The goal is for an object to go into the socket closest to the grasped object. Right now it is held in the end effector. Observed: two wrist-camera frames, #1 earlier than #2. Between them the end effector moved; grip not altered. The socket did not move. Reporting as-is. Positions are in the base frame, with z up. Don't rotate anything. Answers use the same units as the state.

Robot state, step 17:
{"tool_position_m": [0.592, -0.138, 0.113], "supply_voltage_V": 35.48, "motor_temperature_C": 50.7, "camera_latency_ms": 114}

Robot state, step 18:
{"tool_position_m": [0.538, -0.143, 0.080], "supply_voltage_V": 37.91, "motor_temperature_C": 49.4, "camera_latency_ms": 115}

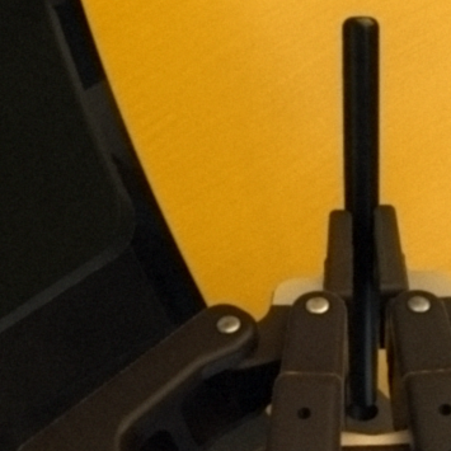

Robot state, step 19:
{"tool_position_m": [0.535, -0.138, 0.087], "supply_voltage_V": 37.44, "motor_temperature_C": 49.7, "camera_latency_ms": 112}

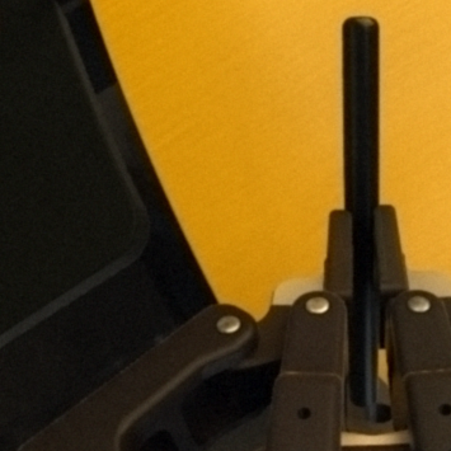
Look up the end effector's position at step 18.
[0.538, -0.143, 0.080]
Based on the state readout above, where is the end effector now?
[0.535, -0.138, 0.087]
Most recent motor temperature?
49.7 C
